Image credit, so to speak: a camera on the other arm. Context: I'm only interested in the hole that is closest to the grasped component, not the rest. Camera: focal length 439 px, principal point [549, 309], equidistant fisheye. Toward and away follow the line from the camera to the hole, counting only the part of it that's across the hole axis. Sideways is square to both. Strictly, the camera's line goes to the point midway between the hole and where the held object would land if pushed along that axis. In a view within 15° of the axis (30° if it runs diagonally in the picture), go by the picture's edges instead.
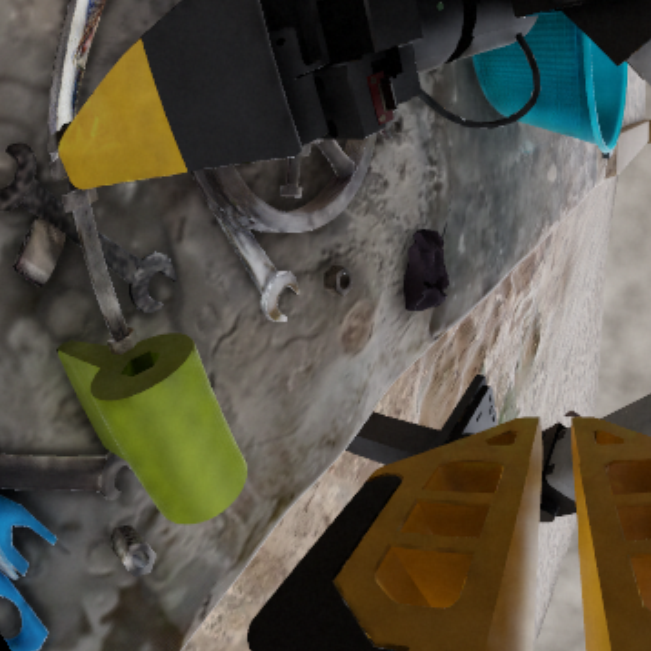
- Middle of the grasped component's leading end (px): [125, 346]
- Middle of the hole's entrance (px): [140, 363]
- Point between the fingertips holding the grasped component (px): [67, 163]
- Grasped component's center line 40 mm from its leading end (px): [84, 221]
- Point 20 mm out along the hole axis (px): [118, 304]
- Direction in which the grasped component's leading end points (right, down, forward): [0.01, 0.89, 0.45]
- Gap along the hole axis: 6.1 mm
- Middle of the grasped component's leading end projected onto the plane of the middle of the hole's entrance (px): [132, 363]
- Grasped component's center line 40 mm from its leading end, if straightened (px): [87, 220]
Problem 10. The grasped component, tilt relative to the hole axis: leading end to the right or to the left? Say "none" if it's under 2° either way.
none
